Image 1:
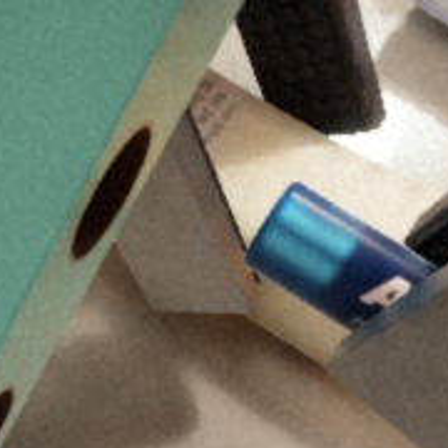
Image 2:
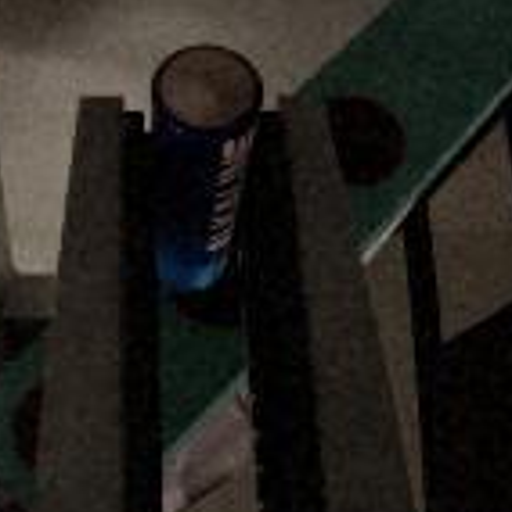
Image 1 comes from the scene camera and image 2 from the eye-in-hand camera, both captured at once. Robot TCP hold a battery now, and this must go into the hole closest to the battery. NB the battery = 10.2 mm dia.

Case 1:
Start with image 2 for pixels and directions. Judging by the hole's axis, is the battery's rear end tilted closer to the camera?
No
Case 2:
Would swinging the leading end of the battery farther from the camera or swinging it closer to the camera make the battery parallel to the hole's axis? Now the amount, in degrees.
Farther, 3°
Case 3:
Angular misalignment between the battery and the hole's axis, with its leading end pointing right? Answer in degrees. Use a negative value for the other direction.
1
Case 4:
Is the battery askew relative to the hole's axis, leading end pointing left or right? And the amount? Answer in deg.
Right, 1°
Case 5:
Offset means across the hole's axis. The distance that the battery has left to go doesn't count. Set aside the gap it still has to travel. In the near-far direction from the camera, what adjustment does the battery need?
Move it farther from the camera.
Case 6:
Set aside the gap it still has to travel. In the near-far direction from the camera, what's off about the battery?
It's too near the camera.
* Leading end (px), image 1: (266, 220)
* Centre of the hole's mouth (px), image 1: (111, 194)
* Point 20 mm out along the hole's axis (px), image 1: (269, 286)
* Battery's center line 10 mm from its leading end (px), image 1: (345, 269)
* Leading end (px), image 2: (188, 256)
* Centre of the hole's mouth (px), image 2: (222, 275)
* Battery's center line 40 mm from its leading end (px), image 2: (205, 104)
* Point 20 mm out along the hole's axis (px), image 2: (234, 231)
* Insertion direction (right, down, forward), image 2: [-0.03, 0.28, 0.96]
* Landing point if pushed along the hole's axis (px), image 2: (184, 288)
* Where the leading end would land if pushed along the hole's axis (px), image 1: (142, 149)
